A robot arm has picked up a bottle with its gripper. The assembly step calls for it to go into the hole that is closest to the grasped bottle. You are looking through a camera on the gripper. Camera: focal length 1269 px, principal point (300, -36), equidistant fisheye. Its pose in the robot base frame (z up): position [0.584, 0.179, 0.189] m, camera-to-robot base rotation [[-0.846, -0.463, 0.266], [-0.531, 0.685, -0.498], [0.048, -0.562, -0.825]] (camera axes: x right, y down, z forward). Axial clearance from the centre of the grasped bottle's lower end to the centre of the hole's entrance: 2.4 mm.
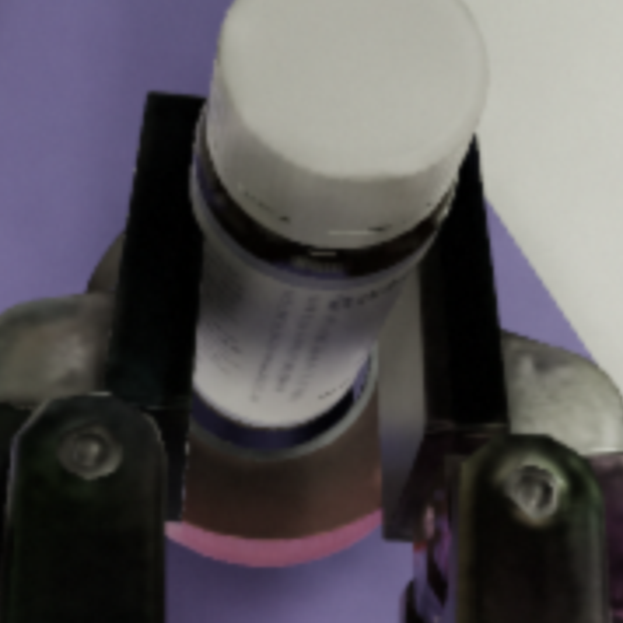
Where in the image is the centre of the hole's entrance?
(269, 351)
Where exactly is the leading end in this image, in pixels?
(268, 347)
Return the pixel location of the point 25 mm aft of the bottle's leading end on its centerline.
(287, 283)
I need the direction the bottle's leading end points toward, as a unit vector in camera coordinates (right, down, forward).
[-0.11, 0.56, 0.82]
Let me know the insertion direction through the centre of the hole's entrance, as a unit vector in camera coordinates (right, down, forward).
[-0.05, 0.56, 0.83]
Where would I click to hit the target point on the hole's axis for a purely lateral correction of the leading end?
(270, 346)
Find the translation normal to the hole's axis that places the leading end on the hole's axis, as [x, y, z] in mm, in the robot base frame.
[-0.1, -0.3, 0.0]
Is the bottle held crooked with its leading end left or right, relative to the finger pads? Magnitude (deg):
0 degrees
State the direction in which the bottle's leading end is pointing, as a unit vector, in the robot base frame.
[0.05, 0.03, -1.00]
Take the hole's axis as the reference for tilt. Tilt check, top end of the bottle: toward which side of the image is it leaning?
Right
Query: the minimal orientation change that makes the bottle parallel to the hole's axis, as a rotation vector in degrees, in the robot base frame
[-2, 3, 0]
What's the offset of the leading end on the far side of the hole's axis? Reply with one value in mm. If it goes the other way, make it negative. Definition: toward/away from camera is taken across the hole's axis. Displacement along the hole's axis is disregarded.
-0.2
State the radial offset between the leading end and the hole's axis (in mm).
0.3
